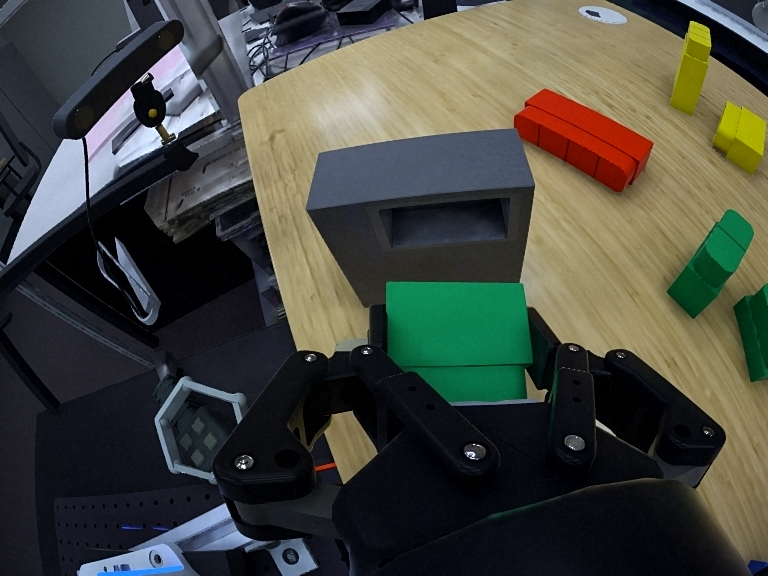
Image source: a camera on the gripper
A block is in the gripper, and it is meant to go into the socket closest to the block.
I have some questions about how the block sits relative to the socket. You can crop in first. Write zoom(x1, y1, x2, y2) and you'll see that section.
zoom(280, 100, 610, 430)
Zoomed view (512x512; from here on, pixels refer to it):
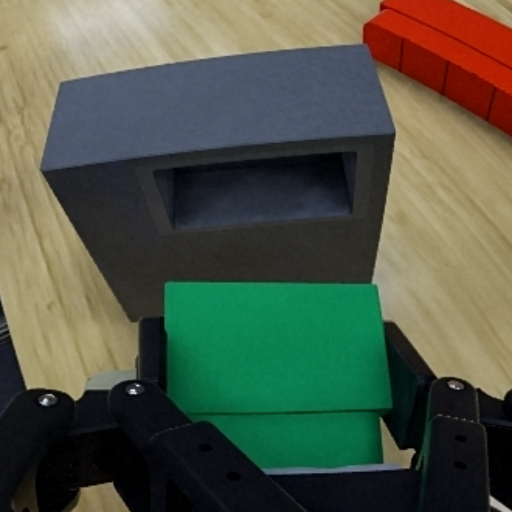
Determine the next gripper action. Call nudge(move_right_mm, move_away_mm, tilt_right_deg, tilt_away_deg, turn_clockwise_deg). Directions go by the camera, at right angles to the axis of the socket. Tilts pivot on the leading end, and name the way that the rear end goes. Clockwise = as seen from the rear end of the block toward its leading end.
nudge(-0.2, -9.3, -1, -4, -13)
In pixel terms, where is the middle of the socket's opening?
(258, 192)
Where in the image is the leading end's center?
(266, 305)
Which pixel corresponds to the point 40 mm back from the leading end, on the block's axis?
(274, 433)
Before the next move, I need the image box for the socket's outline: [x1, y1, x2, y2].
[151, 150, 357, 230]
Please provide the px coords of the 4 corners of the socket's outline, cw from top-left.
(151, 170), (357, 150), (352, 214), (172, 230)
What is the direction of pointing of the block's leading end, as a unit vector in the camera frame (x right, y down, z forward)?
[0.01, -0.90, 0.43]
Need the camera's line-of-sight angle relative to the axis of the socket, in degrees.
51°
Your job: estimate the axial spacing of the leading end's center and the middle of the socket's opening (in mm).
37.0 mm
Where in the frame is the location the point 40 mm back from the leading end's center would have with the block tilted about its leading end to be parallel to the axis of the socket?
(271, 431)
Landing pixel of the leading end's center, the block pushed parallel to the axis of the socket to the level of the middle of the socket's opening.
(260, 209)
